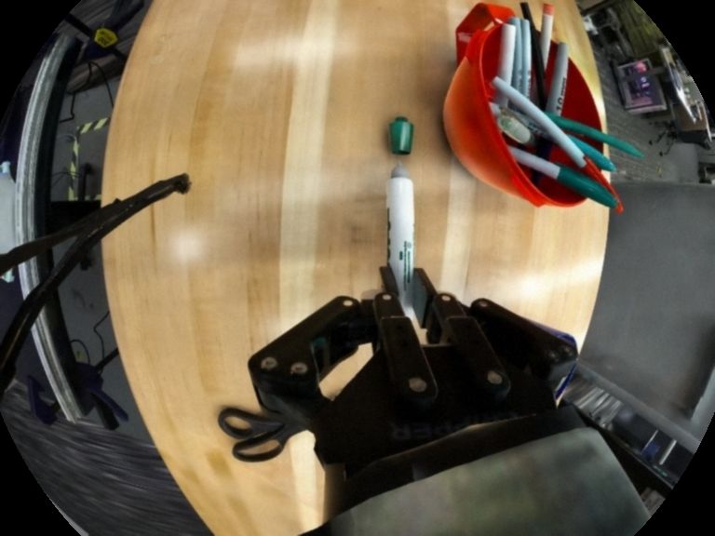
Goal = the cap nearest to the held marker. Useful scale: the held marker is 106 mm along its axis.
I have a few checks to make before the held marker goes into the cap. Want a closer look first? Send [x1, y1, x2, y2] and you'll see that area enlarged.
[350, 120, 470, 240]
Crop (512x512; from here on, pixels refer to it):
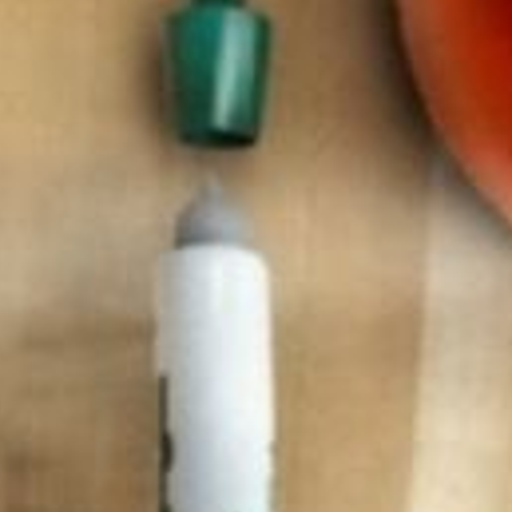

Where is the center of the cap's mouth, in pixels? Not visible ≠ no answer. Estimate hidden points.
[216, 139]

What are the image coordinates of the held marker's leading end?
[210, 176]

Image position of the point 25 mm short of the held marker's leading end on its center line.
[213, 322]

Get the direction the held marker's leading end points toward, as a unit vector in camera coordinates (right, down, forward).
[0.02, -1.00, 0.04]

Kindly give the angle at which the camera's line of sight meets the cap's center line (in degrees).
76.6

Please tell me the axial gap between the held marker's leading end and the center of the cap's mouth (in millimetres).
9.6

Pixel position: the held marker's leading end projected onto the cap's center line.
[215, 192]

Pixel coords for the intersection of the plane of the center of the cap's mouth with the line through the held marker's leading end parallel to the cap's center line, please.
[211, 119]

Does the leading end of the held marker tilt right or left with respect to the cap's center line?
Left

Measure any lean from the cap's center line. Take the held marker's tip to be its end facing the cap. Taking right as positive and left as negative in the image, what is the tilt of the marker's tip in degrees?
-2.8°

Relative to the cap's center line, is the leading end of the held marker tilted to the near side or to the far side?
Far side

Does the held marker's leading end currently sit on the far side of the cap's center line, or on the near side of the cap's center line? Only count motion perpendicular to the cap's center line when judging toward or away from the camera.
Near side

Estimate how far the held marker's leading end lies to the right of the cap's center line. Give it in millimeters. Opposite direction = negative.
-0.9
